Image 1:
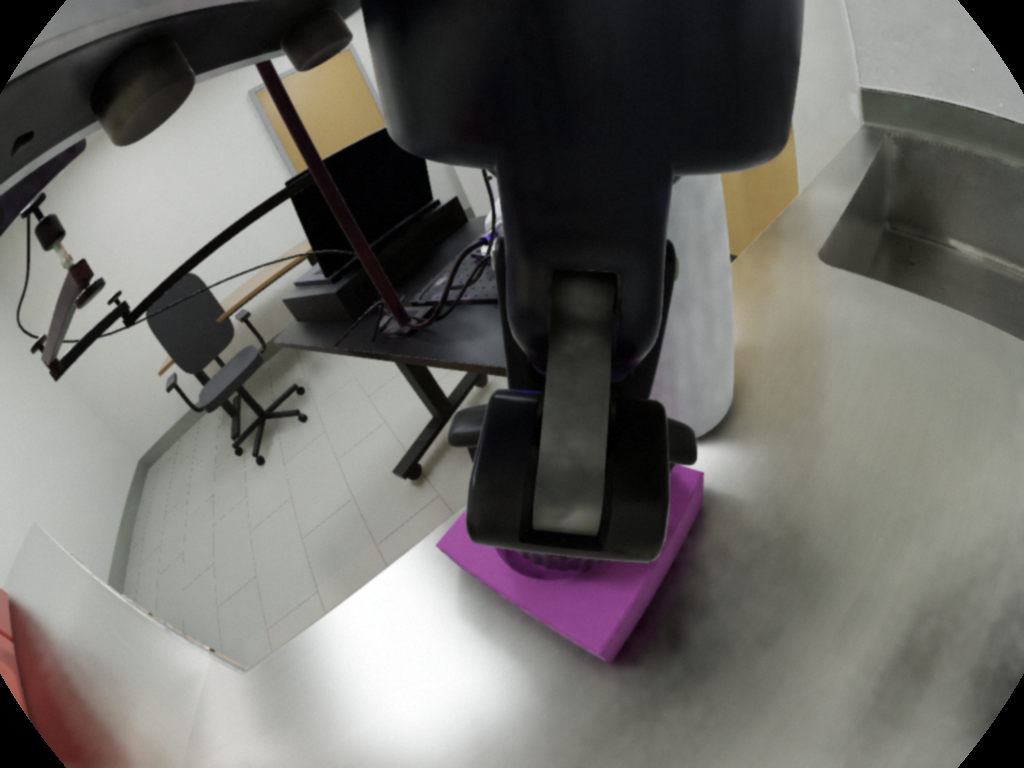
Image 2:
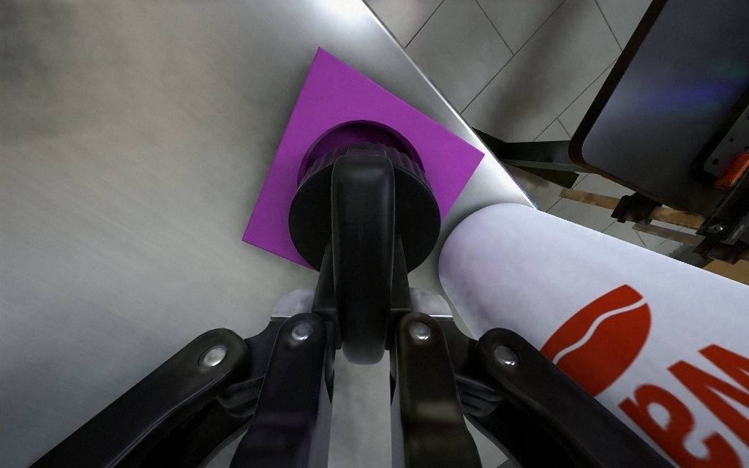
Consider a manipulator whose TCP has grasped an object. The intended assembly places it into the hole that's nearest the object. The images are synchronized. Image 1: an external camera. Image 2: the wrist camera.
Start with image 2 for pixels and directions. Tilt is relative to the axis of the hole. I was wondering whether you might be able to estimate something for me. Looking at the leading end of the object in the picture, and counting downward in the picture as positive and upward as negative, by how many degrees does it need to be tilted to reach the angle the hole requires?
+16°
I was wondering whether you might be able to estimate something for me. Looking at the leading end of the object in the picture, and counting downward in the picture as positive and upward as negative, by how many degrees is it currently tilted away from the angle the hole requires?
-16°
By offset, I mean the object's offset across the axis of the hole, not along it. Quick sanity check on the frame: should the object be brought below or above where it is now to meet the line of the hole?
Above
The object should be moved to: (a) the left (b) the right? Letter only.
a
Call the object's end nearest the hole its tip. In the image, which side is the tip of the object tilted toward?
Right
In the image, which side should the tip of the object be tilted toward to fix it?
Left
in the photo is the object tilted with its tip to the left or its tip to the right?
right
